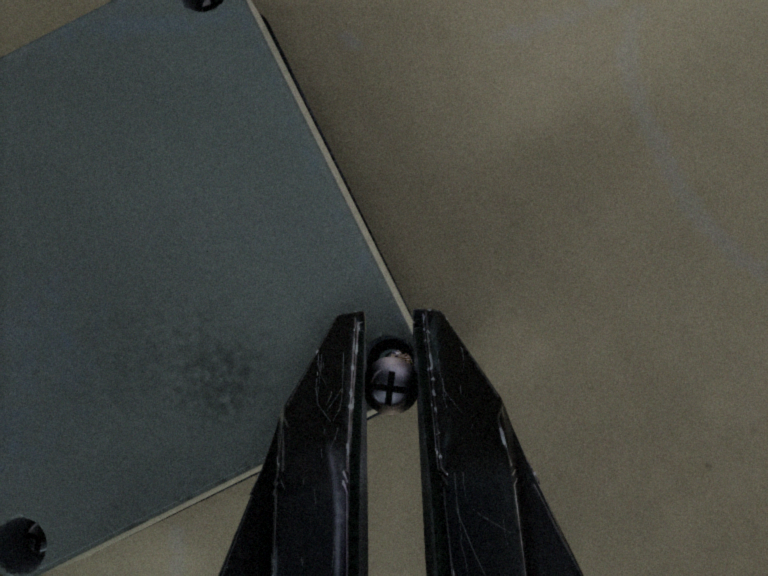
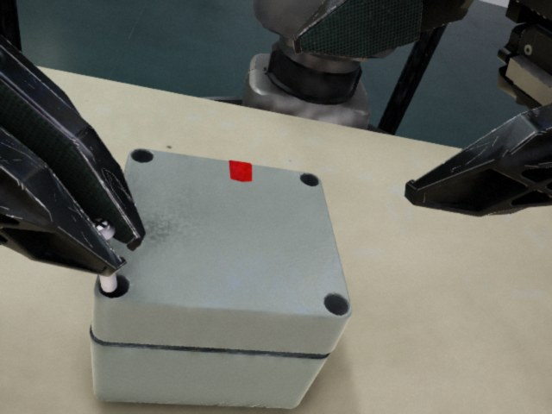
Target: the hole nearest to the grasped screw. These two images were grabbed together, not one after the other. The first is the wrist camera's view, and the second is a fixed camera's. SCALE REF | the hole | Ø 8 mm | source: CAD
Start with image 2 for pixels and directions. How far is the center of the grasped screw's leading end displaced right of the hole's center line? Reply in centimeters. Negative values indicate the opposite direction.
-0.11

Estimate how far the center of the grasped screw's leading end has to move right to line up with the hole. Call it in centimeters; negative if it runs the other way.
0.11

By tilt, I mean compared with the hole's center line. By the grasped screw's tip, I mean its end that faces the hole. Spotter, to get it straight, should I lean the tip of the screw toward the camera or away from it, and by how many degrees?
Away from the camera, 4°

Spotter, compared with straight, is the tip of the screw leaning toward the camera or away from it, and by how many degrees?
Toward the camera, 4°

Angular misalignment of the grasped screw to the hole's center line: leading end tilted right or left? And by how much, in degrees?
7° right

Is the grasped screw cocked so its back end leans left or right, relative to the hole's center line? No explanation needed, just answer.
left

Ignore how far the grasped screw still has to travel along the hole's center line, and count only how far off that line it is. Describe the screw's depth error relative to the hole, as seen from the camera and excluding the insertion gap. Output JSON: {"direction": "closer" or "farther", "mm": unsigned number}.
{"direction": "closer", "mm": 1.4}

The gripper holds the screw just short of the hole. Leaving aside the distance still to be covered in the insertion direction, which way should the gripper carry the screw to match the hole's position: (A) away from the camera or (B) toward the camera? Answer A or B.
A
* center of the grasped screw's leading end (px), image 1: (398, 363)
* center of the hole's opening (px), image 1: (387, 362)
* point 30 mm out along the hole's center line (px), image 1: (370, 359)
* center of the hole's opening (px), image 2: (114, 285)
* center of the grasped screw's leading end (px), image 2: (109, 288)
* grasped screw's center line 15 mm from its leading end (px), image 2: (103, 249)
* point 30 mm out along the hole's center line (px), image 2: (116, 208)
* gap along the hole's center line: 0.07 cm
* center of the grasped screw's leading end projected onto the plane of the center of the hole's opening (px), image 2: (109, 289)
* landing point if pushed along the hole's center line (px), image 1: (399, 363)
